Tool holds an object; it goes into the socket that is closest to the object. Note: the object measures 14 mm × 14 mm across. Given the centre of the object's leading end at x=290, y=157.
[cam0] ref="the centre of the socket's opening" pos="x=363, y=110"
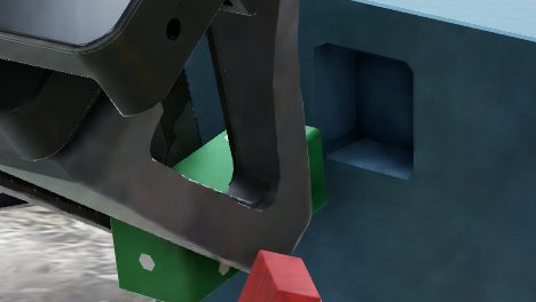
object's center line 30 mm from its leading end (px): x=172, y=243
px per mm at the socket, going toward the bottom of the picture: 6.4
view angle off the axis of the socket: 42.4 degrees
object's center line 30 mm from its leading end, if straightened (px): x=160, y=216
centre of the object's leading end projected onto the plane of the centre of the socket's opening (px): x=320, y=143
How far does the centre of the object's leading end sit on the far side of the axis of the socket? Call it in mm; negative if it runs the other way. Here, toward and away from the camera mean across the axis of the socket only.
11
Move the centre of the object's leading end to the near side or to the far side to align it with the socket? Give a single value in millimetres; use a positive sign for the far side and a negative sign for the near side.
-11
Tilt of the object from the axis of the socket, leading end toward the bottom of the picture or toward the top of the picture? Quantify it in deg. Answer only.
up, 8.2 degrees
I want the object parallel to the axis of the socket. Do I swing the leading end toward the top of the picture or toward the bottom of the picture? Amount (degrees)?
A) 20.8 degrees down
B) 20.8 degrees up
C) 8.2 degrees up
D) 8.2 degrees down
D
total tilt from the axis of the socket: 8.2 degrees
